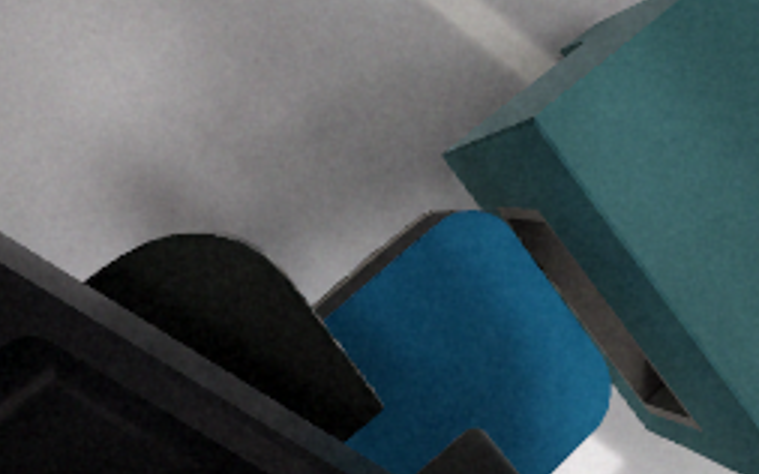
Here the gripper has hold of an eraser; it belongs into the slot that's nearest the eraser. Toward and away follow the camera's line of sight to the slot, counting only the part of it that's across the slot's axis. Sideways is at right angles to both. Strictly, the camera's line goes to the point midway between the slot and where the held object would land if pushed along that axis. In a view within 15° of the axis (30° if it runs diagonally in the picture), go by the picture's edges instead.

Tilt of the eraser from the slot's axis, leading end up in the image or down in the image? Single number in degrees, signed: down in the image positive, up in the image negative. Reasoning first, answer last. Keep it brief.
Leading end at x=541, y=287
30 mm back along its center line: x=425, y=390
If it were straight, that would be at x=427, y=392
The difference has a component of 2.2 px up in the image
At about 5.53 px/mm, that's 2.2 / 5.53 = 0.4 mm
Its back end leans asin(0.4 / 30) = 1° that way, so its leading end points down in the image
Answer: 1
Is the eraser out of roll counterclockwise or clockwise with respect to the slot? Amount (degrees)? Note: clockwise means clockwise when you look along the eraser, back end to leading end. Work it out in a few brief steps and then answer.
Across its leading end, its midline runs from x=488, y=214 to x=593, y=360
Matched to the slot, that would run from x=488, y=214 to x=593, y=360
So it's rolled about 0°
Answer: 0°
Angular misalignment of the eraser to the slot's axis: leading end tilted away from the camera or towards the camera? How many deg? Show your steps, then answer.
If it were straight, the eraser would be seen about 75° from end-on
It's seen about 73° from end-on
Its back end leans 75 - 73 = 2° towards the camera, so its leading end points away from the camera
Answer: Away, 2°
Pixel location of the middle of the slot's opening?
x=595, y=315
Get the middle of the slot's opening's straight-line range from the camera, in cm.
16.7 cm
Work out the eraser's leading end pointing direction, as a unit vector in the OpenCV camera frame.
[0.76, -0.56, 0.33]
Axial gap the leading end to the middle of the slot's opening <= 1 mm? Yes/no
No
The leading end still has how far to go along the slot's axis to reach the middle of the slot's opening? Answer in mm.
9.0 mm
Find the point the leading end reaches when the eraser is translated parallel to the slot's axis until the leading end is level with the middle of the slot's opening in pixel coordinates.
x=573, y=259
